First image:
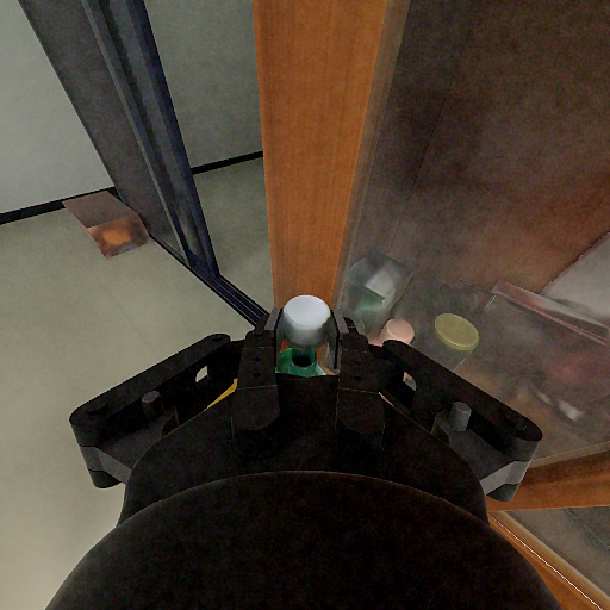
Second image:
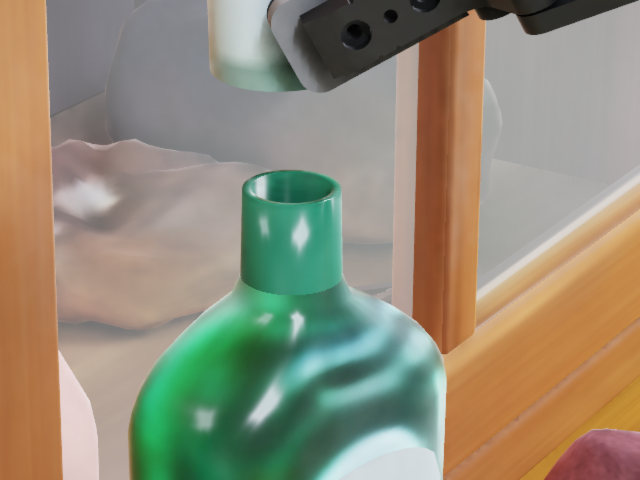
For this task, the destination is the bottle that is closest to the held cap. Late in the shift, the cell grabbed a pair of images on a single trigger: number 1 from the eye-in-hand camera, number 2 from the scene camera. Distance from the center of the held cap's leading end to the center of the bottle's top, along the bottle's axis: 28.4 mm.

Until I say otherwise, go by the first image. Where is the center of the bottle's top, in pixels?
[303, 356]

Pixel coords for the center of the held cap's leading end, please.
[305, 332]

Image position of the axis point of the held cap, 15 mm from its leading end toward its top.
[306, 318]

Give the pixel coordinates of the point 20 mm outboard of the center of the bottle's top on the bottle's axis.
[304, 342]

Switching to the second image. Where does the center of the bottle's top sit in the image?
[291, 187]

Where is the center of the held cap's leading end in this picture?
[281, 66]

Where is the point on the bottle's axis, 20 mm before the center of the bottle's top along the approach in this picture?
[292, 102]

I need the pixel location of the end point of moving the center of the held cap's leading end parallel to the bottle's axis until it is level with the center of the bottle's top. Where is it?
[281, 187]

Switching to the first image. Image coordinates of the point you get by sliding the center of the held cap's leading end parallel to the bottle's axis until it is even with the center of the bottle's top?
[303, 353]

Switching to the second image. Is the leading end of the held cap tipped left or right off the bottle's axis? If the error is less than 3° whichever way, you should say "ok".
ok

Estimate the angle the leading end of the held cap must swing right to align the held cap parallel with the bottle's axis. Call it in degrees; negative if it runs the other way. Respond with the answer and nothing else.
-1

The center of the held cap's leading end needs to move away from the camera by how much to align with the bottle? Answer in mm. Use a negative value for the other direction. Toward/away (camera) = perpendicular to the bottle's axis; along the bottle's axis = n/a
0.0

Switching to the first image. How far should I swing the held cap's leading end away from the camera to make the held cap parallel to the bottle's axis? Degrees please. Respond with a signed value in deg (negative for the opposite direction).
2

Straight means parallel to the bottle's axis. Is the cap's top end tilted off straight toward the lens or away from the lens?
Away from the lens, 2 degrees.
